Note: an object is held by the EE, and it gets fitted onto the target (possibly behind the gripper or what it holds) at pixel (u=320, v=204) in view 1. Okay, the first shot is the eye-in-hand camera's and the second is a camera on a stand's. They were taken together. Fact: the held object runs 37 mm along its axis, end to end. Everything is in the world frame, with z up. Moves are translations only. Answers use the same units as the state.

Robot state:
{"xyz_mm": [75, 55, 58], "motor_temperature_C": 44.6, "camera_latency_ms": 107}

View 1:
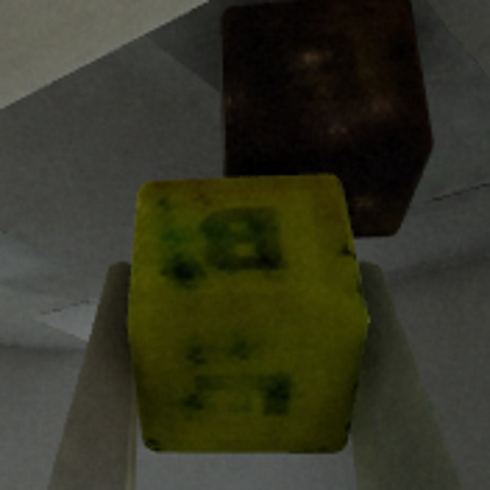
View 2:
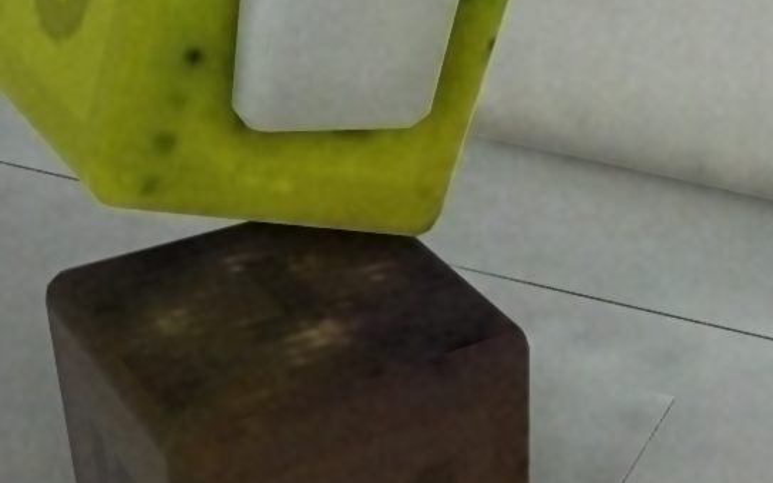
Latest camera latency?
107 ms
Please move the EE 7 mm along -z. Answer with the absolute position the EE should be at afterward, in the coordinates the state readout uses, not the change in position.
[75, 55, 51]
